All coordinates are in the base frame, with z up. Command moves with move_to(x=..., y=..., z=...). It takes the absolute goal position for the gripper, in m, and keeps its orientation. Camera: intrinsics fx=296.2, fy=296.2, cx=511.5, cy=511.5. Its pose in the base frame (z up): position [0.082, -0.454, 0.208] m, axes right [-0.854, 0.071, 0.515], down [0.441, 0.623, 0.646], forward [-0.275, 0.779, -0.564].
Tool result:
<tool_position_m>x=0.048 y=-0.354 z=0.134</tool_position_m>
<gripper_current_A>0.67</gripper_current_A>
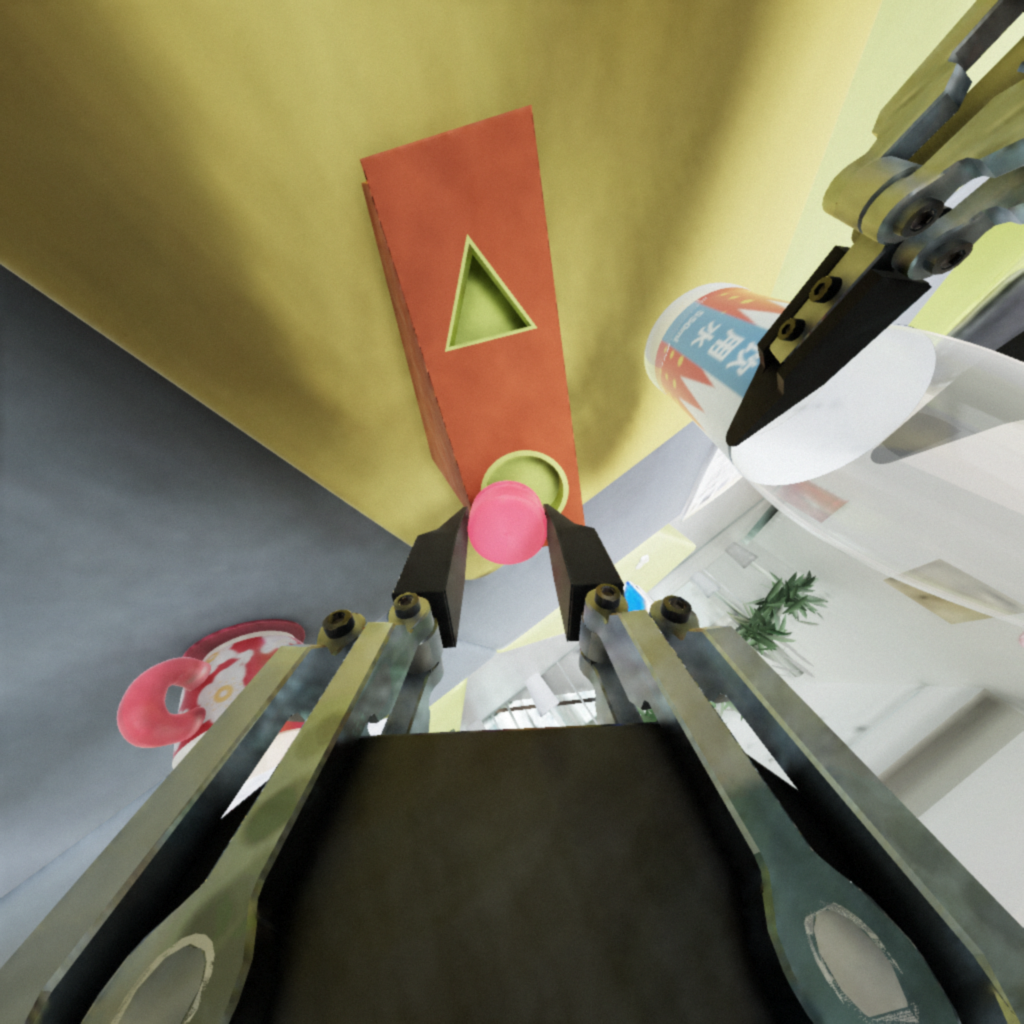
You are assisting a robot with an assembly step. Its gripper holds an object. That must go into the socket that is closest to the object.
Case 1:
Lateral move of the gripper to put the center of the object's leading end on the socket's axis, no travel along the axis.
move_to(x=0.039, y=-0.360, z=0.136)
